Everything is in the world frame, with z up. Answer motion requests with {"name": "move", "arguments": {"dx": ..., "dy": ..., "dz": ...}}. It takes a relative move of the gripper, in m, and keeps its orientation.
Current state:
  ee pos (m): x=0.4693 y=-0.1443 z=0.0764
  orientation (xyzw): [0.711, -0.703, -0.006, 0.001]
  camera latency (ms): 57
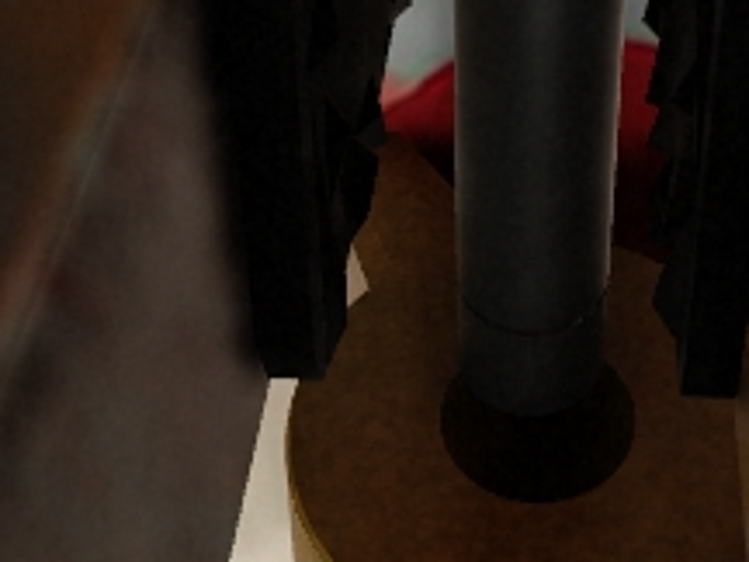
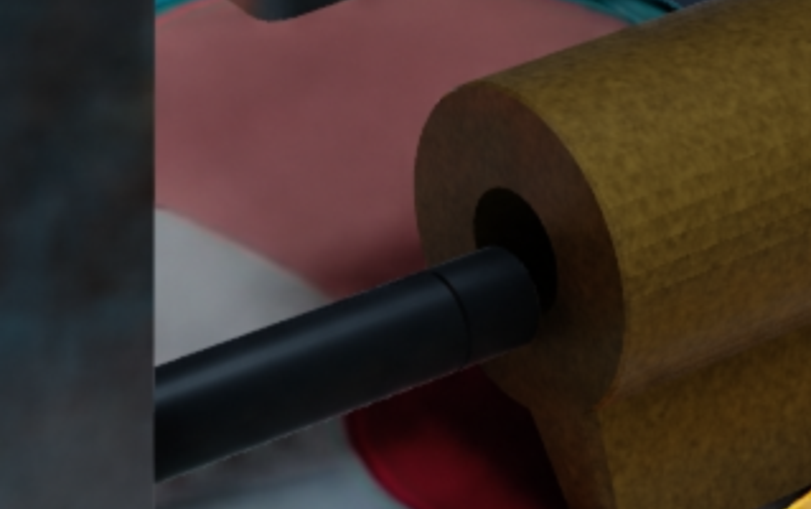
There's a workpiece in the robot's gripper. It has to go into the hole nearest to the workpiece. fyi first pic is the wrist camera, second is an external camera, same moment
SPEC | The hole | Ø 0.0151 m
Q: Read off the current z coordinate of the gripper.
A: 0.0764
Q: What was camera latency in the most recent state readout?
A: 57 ms
